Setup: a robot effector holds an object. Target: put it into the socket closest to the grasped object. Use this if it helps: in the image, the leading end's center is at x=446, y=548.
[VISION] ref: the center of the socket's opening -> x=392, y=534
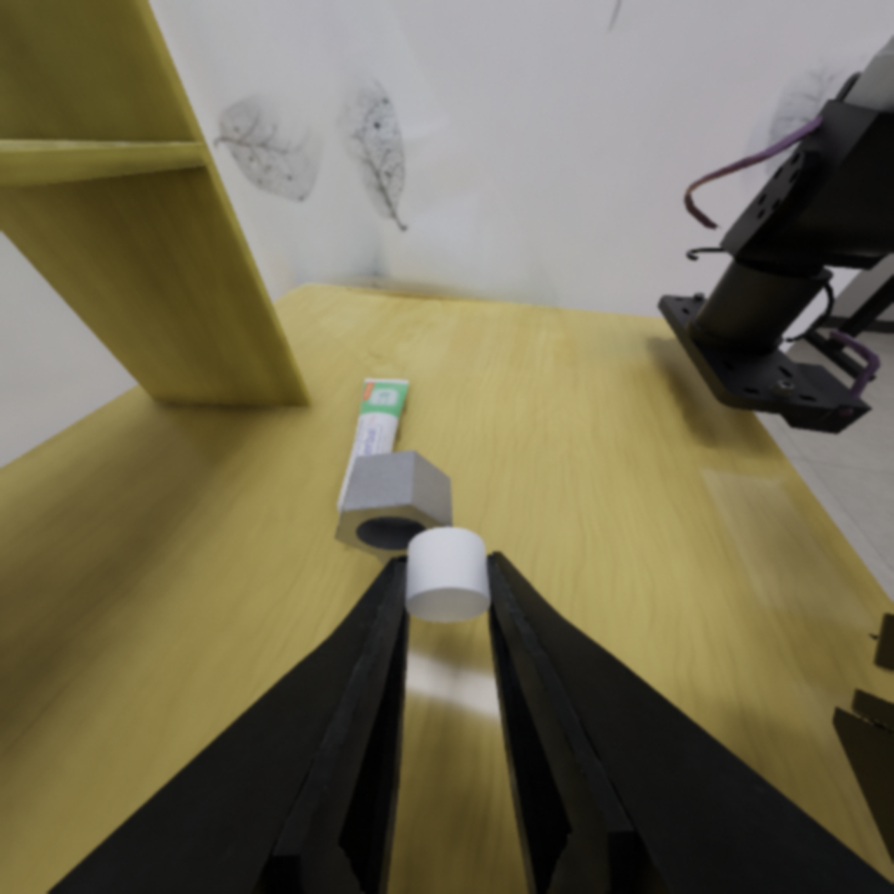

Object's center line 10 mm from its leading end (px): x=447, y=578
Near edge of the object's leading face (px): x=450, y=526
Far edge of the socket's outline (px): x=394, y=550
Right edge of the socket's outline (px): x=428, y=535
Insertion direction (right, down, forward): [-0.03, -0.73, 0.68]
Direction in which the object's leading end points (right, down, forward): [-0.02, -0.65, 0.76]
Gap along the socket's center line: 9.8 mm
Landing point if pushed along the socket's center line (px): x=445, y=522
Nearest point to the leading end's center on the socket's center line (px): x=390, y=560

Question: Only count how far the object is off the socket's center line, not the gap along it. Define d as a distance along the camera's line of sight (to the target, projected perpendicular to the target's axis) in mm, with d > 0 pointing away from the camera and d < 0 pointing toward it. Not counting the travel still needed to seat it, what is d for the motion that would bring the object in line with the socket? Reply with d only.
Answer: 10.2

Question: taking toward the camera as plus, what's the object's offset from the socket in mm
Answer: +10.2 mm

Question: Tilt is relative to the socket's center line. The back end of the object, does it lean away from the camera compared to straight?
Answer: No

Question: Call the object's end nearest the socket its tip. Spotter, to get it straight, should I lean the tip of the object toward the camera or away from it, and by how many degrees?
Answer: Toward the camera, 7°

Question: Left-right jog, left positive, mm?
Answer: 19.0 mm

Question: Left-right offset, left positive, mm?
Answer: -19.0 mm
